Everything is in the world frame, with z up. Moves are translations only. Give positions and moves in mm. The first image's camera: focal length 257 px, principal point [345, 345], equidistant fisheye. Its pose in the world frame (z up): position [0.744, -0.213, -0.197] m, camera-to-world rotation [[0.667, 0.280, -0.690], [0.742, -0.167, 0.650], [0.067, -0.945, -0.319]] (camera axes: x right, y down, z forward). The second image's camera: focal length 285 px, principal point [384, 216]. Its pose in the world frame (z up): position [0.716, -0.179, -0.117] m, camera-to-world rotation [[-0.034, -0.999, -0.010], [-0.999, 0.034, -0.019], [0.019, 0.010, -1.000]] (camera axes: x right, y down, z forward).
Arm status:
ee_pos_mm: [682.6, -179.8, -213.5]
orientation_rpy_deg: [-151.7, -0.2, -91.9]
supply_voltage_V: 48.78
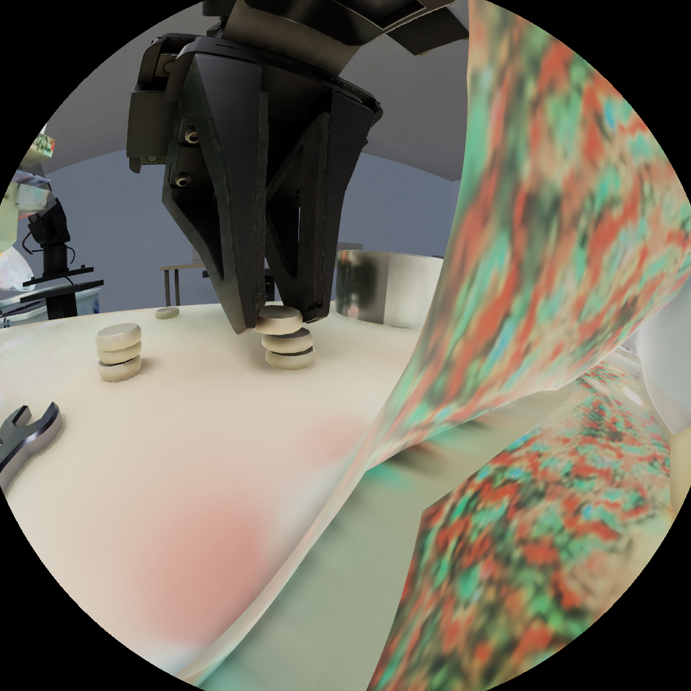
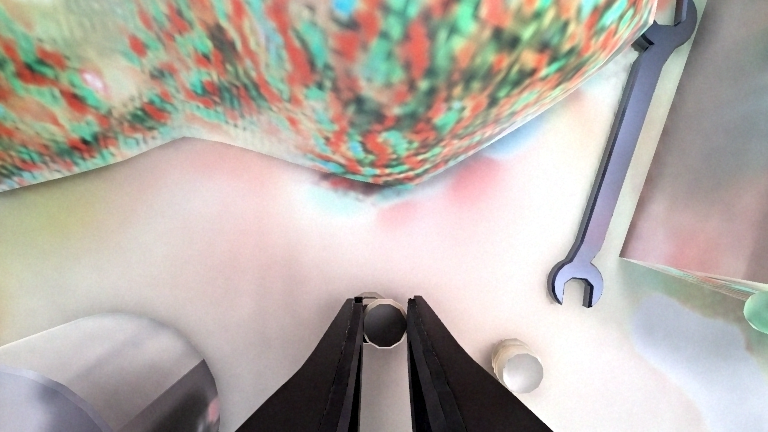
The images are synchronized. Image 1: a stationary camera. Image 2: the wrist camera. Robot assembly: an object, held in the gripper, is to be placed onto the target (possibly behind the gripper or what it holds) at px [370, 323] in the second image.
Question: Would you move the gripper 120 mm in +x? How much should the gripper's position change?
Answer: [120.0, 0.0, 0.0]
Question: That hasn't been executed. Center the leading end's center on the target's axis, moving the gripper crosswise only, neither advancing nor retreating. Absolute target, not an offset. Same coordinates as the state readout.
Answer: [680.9, -174.7, -213.5]
